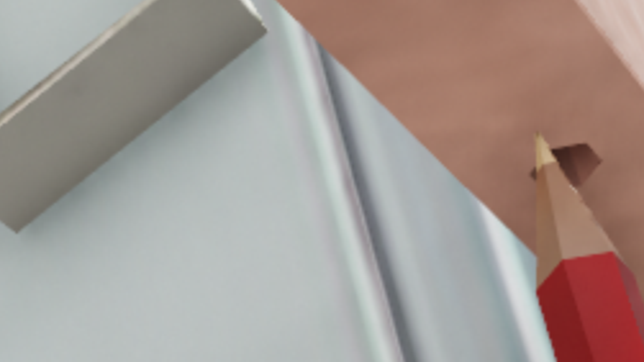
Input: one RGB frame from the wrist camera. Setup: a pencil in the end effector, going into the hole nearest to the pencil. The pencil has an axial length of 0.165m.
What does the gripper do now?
Shift the pencil 1.3 mm to the right and 7.2 mm further from the camera. Then slide it straight in.
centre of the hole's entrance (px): (565, 167)
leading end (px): (537, 133)
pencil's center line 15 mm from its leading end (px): (581, 272)
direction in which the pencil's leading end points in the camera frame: [-0.25, -0.85, 0.47]
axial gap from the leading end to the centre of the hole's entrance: 1.2 mm
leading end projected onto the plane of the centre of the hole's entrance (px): (533, 122)
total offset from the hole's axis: 7.4 mm
